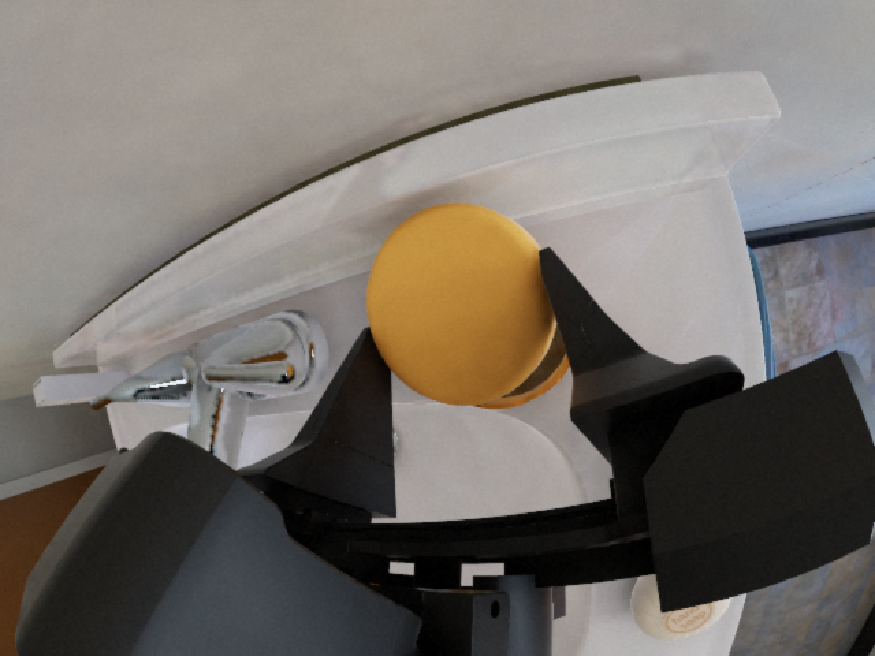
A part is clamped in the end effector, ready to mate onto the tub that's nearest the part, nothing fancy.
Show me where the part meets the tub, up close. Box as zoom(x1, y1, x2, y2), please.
zoom(320, 150, 640, 470)
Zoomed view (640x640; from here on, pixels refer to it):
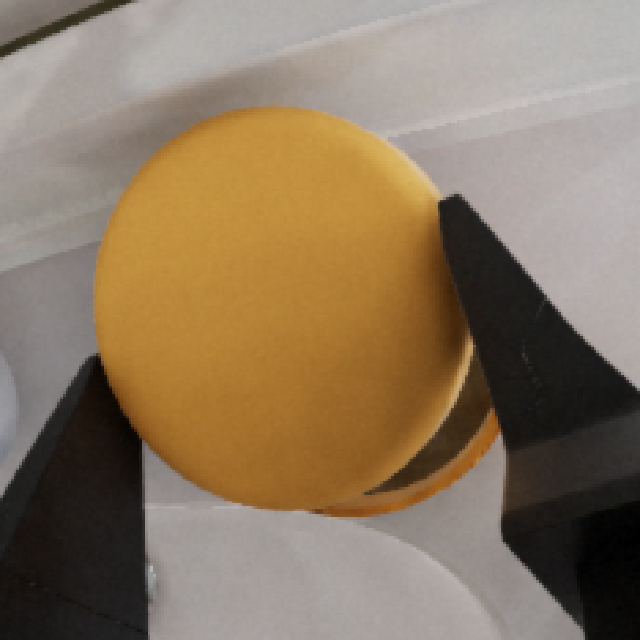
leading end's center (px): [282, 307]
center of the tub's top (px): [341, 348]
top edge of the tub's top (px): [340, 173]
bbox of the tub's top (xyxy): [179, 175, 516, 519]
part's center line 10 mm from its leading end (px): [259, 312]
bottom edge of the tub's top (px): [337, 519]
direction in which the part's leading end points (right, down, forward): [0.46, -0.14, 0.88]

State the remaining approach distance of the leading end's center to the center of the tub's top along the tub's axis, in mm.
Hard to tell from nearly end-on: probably 0 to 13 mm. A side view would settle it.
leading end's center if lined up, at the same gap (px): [334, 351]
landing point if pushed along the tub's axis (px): [291, 307]

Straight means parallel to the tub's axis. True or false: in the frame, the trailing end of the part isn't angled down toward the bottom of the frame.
False

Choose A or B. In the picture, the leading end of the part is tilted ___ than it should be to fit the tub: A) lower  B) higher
B

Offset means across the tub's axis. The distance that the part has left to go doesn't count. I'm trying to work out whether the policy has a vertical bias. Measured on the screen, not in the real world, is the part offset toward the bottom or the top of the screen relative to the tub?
Top

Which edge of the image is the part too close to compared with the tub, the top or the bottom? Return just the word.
top

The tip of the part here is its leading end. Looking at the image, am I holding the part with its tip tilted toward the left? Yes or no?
No
